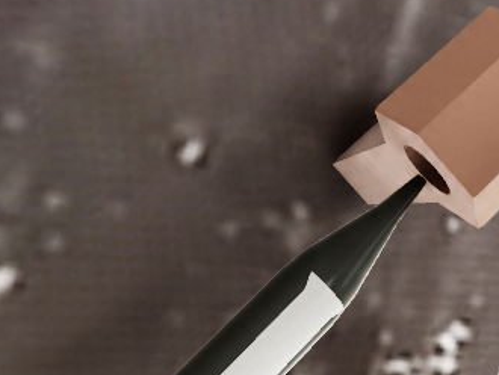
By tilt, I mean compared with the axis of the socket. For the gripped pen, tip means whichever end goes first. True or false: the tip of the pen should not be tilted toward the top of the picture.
True
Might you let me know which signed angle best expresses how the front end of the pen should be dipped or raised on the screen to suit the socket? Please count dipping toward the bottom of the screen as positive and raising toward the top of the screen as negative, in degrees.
+2°
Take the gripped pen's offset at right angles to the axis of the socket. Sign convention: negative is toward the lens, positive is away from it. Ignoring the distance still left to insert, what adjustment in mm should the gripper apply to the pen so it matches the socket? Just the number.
-1.9
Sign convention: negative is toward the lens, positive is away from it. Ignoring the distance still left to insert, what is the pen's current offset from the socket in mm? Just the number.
1.9
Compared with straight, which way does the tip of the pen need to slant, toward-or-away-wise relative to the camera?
Toward the camera
